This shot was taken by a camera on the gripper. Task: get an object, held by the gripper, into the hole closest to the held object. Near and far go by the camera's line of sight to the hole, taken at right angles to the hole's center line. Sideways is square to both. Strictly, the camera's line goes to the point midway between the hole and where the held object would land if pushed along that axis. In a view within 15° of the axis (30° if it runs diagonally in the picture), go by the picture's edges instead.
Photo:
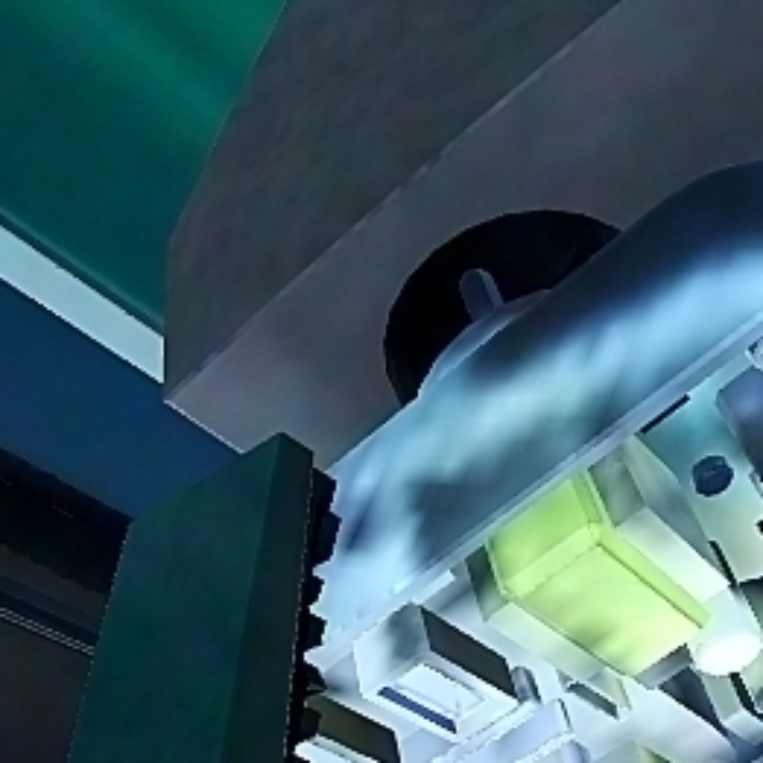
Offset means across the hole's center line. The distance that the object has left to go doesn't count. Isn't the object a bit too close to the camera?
Yes
